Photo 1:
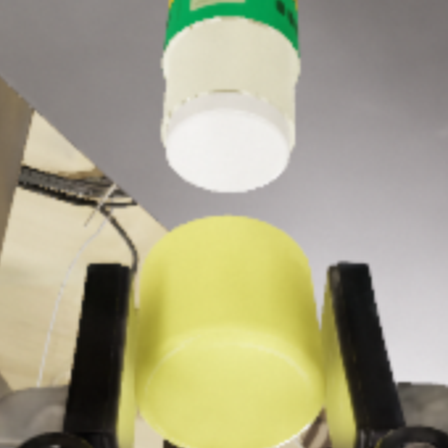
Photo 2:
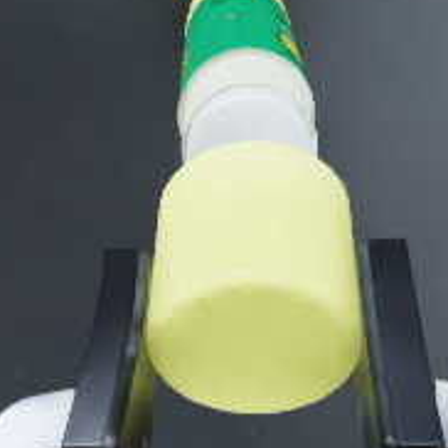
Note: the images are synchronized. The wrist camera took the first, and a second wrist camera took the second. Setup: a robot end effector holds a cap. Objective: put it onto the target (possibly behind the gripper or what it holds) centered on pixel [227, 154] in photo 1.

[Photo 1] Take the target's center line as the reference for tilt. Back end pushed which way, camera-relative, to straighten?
Away from the camera.

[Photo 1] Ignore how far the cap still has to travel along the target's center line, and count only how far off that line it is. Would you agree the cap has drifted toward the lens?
No

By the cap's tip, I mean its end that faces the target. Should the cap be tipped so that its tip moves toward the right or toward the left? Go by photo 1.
Its tip should move toward the right.
